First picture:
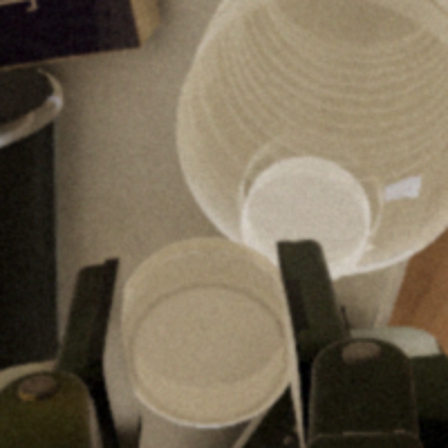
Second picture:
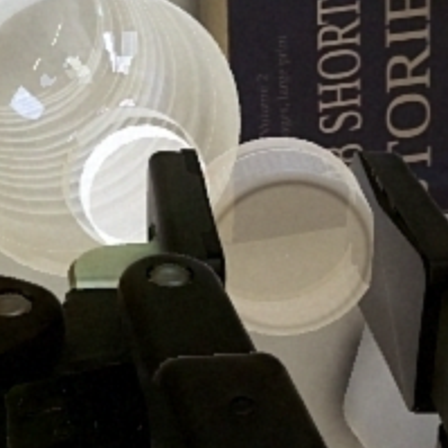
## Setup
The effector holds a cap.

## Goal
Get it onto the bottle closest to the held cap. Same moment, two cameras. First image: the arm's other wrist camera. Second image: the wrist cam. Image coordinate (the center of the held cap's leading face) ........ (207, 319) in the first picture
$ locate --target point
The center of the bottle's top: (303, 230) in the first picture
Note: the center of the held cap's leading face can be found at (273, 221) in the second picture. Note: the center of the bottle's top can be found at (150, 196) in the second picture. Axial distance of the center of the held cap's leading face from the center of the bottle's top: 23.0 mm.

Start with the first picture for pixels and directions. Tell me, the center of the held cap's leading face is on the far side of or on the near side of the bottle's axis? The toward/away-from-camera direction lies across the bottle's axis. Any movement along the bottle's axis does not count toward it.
Far side

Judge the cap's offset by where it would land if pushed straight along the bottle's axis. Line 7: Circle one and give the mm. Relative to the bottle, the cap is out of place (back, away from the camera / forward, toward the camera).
Back, away from the camera, 7.1 mm

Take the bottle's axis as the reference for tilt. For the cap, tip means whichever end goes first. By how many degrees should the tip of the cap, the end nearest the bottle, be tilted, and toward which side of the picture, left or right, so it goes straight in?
10° to the right

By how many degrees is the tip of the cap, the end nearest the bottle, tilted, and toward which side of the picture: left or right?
10° to the left

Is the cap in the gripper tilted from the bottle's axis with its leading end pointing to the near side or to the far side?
Far side

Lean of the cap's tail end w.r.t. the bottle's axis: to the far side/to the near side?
Near side

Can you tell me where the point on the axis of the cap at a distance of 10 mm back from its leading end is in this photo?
(208, 350)

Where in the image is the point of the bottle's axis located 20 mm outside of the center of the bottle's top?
(288, 292)

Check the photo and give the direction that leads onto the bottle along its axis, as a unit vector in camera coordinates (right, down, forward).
[0.23, -0.57, 0.79]

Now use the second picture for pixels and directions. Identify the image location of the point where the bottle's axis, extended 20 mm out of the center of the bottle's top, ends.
(187, 239)

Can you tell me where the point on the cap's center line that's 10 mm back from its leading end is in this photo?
(285, 252)

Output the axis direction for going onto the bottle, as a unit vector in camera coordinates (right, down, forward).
[-0.20, -0.23, 0.95]

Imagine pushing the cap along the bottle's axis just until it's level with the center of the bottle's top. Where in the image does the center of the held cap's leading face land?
(220, 174)

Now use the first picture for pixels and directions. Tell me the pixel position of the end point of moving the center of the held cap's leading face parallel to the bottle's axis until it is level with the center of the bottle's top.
(233, 246)
